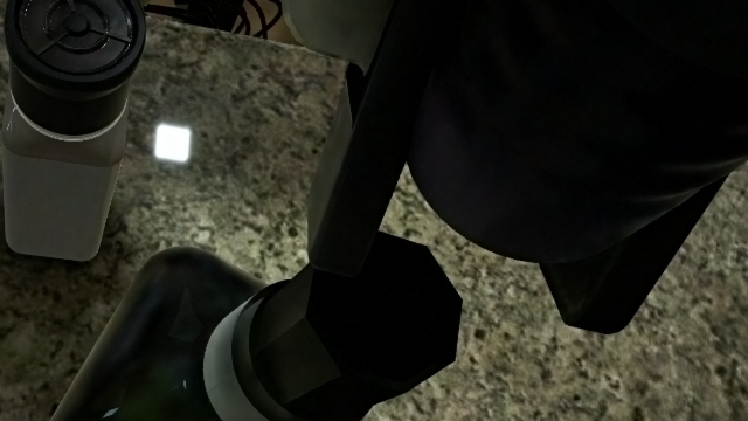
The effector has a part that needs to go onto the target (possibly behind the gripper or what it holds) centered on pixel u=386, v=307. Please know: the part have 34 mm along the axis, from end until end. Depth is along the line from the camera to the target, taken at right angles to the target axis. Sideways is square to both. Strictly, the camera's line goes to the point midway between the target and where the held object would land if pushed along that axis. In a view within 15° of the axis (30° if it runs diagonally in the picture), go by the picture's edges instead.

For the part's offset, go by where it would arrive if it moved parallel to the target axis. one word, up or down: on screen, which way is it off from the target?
up
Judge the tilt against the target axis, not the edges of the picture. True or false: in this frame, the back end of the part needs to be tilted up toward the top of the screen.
False
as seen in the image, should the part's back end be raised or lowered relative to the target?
it should be lowered.
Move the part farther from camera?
No
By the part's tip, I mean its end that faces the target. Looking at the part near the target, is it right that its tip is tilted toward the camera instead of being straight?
No
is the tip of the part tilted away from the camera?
yes
